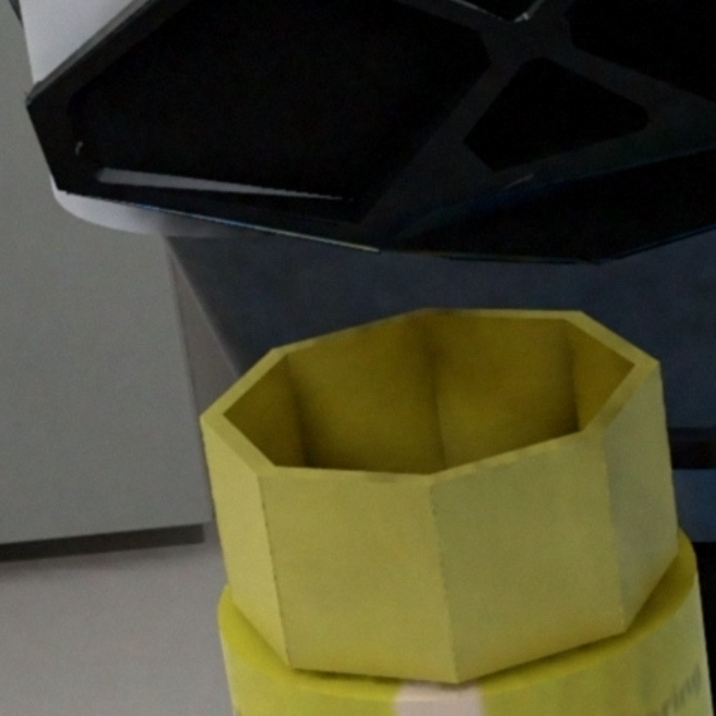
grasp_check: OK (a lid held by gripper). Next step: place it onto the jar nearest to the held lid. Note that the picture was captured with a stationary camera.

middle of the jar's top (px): (426, 389)
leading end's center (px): (322, 143)
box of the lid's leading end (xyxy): [52, 63, 597, 237]
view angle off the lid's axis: 74°
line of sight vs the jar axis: 68°
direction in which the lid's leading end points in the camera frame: [0.15, 0.93, 0.32]
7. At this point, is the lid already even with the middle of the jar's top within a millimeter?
no
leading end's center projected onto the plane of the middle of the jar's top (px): (362, 418)
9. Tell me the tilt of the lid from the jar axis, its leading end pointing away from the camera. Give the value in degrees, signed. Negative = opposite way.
-1
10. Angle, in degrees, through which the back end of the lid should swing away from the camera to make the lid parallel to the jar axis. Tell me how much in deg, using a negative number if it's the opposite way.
-1
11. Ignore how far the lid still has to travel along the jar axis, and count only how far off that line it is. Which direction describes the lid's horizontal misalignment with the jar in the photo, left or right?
Left
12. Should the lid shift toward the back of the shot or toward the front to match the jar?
Toward the back
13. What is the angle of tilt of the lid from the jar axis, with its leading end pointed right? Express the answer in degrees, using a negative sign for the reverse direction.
0
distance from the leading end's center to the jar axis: 6 mm
